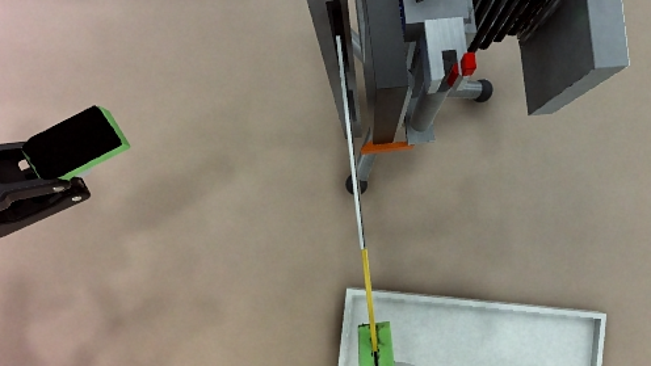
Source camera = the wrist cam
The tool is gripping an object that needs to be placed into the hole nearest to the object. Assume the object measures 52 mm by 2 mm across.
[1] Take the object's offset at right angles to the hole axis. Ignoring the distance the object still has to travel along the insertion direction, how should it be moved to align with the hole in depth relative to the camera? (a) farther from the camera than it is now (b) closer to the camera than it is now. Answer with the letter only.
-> a

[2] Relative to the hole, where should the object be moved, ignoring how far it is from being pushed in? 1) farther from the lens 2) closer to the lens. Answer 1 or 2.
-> 1

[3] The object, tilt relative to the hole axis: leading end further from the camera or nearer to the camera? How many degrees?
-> Further, 1°

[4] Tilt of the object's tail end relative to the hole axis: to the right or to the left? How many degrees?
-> Left, 1°

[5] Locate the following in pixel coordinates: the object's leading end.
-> (343, 70)

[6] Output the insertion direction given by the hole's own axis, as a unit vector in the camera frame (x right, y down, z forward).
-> [-0.12, -0.99, 0.00]

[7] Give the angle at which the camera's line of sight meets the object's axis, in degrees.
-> 61°

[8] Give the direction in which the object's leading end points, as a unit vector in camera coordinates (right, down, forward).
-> [-0.11, -0.99, 0.02]

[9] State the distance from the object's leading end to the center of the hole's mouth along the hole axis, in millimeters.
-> 15 mm

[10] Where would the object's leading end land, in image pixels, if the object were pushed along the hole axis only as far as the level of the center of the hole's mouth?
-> (340, 40)
